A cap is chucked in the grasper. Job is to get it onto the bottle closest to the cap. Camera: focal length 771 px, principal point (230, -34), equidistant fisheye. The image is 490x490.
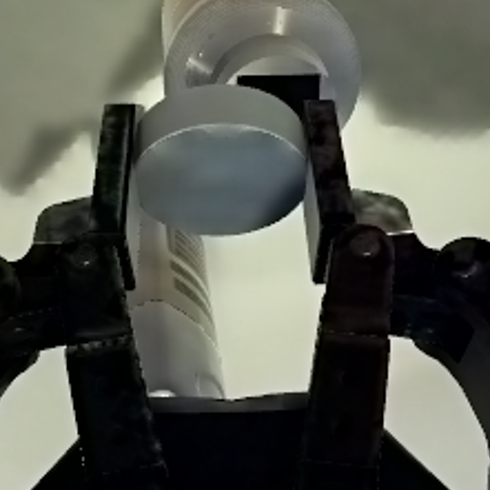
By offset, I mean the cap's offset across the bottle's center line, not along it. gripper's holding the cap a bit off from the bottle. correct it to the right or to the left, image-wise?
to the right

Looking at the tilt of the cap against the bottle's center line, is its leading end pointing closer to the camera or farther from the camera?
Closer

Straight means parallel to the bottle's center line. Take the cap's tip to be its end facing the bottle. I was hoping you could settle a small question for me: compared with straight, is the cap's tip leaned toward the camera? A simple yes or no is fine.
Yes

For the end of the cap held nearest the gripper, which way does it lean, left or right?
left

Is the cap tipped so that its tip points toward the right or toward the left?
Its tip points toward the right.
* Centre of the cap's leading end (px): (219, 145)
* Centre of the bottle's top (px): (277, 114)
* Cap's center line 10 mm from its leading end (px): (220, 179)
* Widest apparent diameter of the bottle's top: 124 px
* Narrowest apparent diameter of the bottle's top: 110 px
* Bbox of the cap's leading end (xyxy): [133, 84, 304, 197]
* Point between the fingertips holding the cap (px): (218, 128)
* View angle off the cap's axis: 48 deg
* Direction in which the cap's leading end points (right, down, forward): [-0.04, -0.57, 0.82]
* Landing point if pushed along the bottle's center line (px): (214, 119)
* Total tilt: 23 deg
